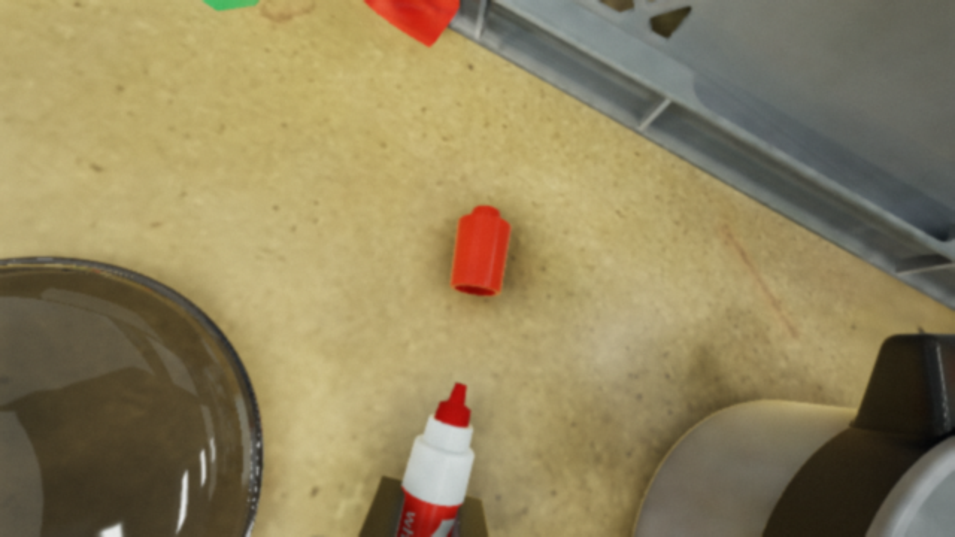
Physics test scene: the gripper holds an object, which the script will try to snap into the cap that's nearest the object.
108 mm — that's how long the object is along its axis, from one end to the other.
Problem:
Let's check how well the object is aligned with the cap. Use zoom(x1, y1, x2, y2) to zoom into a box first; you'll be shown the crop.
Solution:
zoom(250, 207, 580, 537)
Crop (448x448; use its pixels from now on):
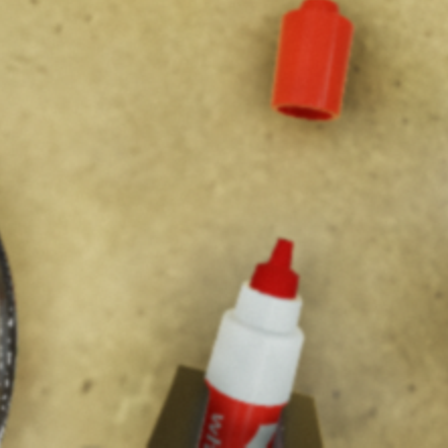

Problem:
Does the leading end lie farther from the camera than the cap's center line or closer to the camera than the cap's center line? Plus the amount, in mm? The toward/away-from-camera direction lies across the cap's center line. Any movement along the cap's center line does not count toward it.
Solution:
Hard to tell from this view: somewhere between 14.0 mm closer and 3.0 mm closer. A closer look or another angle would help.

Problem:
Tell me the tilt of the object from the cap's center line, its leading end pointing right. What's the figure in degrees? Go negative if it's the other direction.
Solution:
7
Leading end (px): [286, 240]
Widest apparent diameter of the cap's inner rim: 57 px
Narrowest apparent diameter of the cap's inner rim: 11 px
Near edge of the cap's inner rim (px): [305, 107]
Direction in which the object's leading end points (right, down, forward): [0.26, -0.93, 0.25]
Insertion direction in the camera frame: [0.14, -0.96, 0.26]
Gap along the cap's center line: 28.2 mm
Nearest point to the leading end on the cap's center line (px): [287, 238]
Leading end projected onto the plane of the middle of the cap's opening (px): [305, 107]
